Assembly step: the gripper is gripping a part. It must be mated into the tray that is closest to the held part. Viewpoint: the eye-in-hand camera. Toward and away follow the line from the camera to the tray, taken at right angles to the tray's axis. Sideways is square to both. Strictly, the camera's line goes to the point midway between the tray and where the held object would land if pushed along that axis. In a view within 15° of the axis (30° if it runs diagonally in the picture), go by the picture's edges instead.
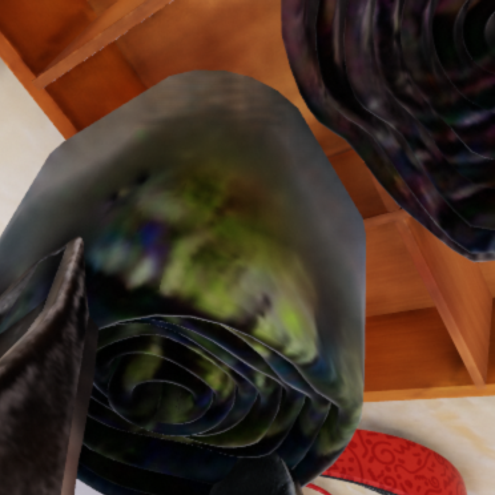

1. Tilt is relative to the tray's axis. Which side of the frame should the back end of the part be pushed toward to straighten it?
Left

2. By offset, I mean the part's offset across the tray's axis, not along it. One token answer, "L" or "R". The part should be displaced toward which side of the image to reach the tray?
L

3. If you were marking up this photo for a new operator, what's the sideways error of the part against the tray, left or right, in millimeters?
Right, 9.0 mm

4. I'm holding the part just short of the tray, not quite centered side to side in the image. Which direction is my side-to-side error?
Rightward.

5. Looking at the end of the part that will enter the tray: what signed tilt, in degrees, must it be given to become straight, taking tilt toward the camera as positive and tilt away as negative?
4°
